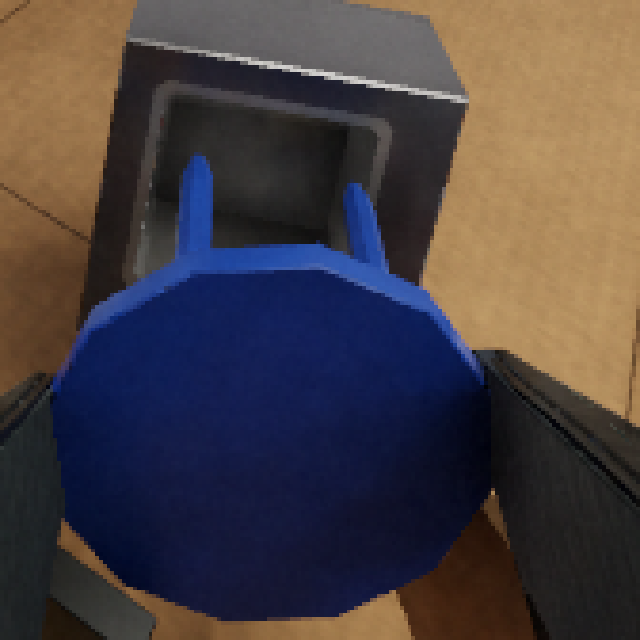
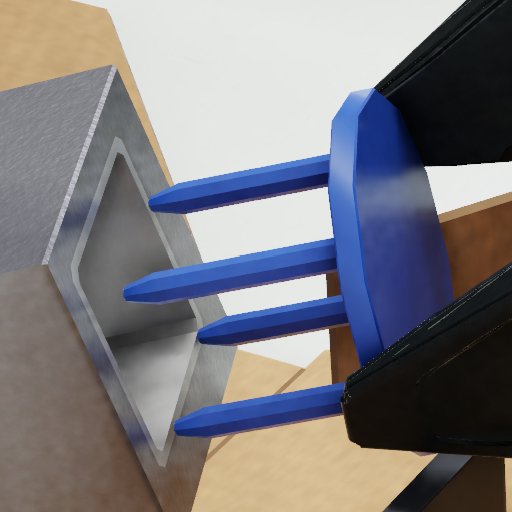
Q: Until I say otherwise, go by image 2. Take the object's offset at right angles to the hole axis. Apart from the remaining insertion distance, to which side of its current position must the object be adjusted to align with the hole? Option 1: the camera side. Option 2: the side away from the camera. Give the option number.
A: 1
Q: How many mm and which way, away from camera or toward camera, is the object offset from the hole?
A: 4 mm away from the camera.
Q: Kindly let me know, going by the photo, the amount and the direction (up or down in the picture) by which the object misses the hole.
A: Down, 3 mm
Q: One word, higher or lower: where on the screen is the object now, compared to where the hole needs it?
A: lower
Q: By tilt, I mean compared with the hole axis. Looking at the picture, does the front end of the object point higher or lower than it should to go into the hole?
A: higher
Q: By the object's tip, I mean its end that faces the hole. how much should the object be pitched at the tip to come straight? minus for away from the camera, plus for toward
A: -3°
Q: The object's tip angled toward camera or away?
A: toward
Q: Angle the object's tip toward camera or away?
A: away
